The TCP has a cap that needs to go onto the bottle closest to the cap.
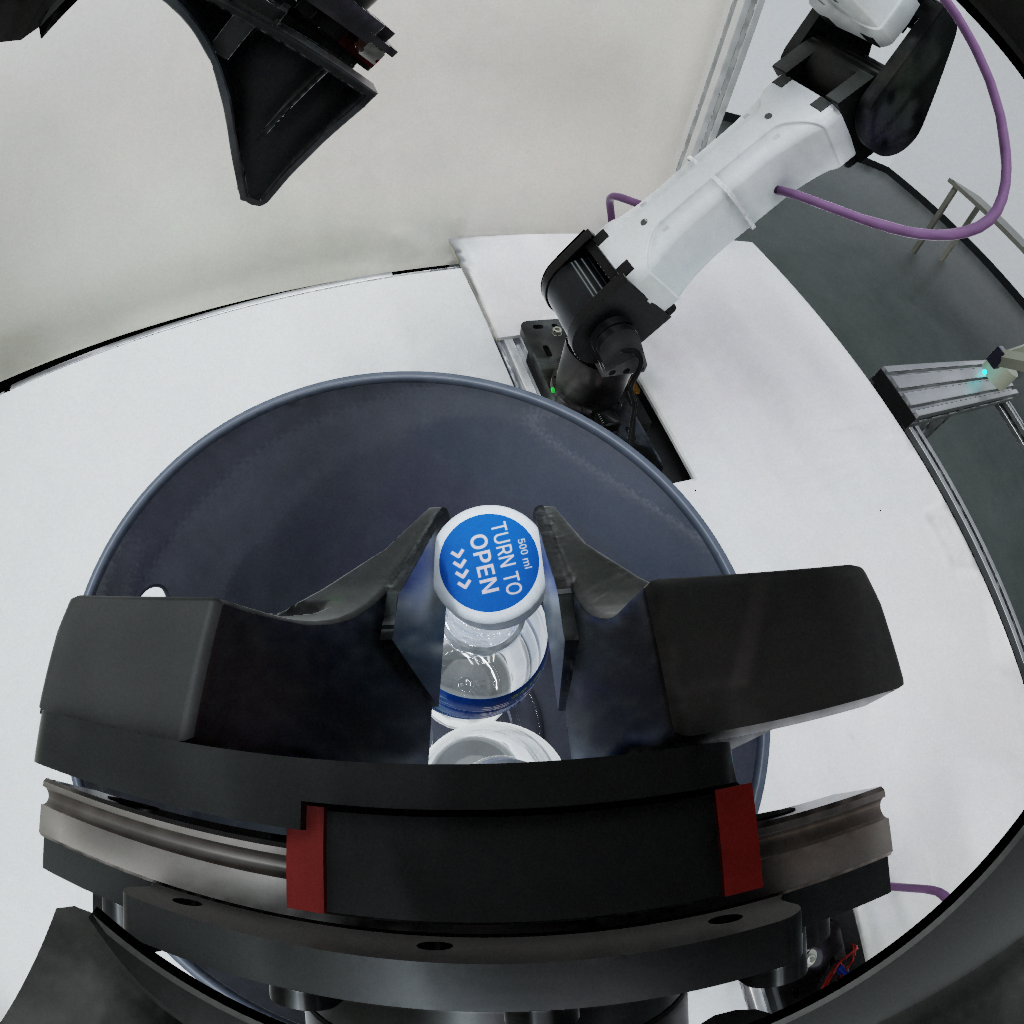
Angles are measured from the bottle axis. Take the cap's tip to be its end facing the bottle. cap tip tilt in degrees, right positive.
5.9
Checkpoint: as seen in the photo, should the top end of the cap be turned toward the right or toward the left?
right
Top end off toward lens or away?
toward
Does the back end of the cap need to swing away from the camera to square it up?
Yes
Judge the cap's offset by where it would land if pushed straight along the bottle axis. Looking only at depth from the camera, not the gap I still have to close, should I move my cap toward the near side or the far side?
Toward the far side.
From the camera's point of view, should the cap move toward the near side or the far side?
Toward the far side.
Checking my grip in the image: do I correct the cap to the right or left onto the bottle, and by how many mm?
Left, 1.1 mm
